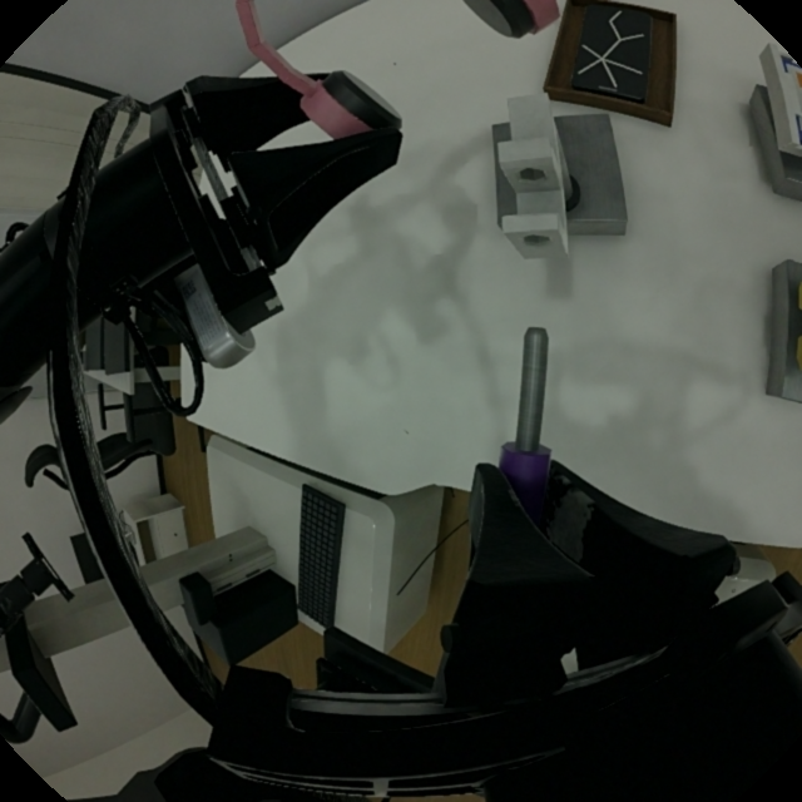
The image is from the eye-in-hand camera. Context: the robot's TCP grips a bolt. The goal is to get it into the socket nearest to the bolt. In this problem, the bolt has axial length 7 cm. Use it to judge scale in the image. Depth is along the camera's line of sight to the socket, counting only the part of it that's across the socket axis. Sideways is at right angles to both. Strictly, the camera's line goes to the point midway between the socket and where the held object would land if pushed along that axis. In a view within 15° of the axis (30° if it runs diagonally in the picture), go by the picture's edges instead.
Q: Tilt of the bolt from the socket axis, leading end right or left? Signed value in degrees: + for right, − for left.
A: 1
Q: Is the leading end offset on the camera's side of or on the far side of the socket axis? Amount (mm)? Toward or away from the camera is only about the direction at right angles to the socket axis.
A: 5.5 mm to the camera's side
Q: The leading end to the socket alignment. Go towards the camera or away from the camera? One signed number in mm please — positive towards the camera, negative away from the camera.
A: -5.5
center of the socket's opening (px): (535, 240)
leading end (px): (536, 327)
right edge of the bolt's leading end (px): (547, 328)
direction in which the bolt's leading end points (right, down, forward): [0.04, -0.99, -0.16]
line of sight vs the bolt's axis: 86 degrees
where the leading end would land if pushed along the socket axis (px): (535, 235)
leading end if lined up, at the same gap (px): (536, 329)
